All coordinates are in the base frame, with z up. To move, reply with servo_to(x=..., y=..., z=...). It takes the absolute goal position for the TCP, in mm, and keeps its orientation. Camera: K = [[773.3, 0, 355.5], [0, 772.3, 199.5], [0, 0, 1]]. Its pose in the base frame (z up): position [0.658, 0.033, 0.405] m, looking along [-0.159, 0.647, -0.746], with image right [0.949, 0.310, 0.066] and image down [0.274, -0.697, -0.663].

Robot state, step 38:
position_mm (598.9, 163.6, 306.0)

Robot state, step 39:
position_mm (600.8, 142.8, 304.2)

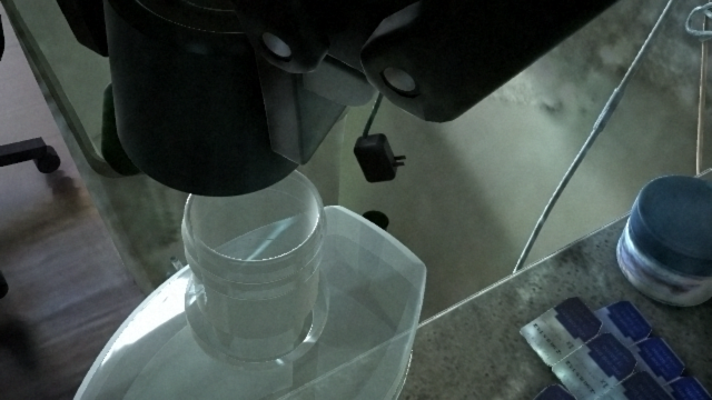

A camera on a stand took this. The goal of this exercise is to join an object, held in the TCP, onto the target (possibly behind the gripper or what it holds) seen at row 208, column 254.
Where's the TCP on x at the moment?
600.8

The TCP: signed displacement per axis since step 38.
(1.9, -20.8, -1.8)

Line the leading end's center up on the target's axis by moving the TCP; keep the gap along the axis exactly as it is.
servo_to(x=606.3, y=147.5, z=304.2)

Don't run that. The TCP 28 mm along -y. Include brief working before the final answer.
Now at (600.8, 142.8, 304.2)
Move by (0.0, -28.0, 0.0)
x: 600.8 + 0.0 = 600.8
y: 142.8 - 28.0 = 114.8
z: 304.2 + 0.0 = 304.2
Answer: servo_to(x=600.8, y=114.8, z=304.2)
